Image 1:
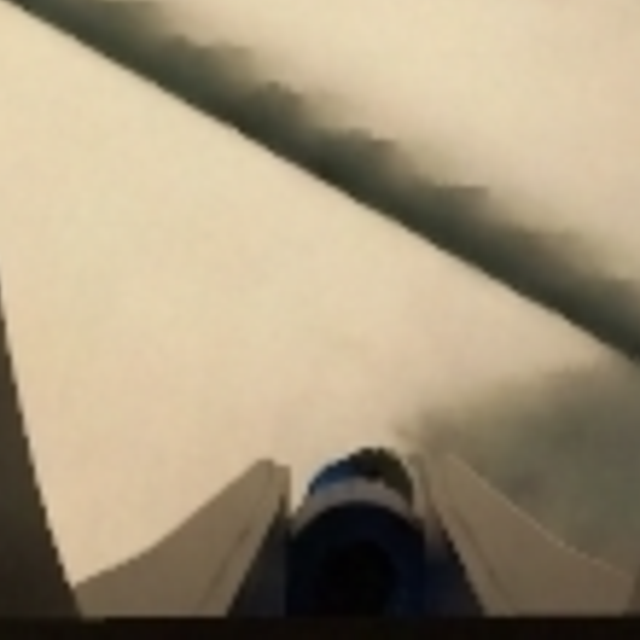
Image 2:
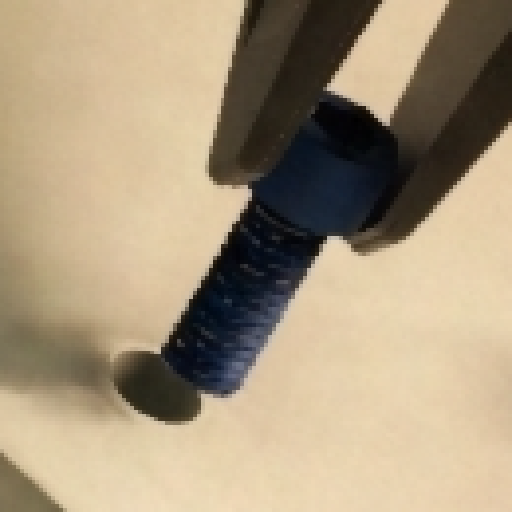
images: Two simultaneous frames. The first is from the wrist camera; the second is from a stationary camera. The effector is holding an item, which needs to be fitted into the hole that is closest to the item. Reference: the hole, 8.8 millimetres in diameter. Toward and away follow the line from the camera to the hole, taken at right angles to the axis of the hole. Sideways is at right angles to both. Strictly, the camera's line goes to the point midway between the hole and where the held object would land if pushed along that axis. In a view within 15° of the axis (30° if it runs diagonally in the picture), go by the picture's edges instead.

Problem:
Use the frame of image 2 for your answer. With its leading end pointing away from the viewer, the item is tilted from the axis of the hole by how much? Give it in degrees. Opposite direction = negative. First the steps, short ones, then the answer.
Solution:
Leading end at [198, 371]
20 mm back along its center line: [301, 195]
If it were straight, that would be at [302, 219]
The difference has a component of 22.3 px away from the viewer
At about 6.45 px/mm, that's 22.3 / 6.45 = 3.5 mm
Its back end leans asin(3.5 / 20) = 10° that way, so its leading end points toward the viewer
So: -10

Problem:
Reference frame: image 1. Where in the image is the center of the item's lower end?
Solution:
[346, 505]

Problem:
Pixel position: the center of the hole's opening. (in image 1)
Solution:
[374, 502]

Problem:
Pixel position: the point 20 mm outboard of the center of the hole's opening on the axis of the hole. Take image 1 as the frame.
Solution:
[381, 508]

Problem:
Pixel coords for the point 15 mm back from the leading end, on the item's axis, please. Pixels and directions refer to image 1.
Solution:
[352, 547]

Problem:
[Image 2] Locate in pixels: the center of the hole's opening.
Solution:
[156, 385]

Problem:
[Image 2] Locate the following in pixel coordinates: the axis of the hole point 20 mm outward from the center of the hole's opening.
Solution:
[259, 233]

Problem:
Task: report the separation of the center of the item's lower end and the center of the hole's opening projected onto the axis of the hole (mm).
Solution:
3.3

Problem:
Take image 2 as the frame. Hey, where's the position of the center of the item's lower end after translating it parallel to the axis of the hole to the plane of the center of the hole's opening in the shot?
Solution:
[181, 396]

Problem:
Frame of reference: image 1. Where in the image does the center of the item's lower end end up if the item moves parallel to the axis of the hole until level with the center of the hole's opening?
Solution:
[346, 504]
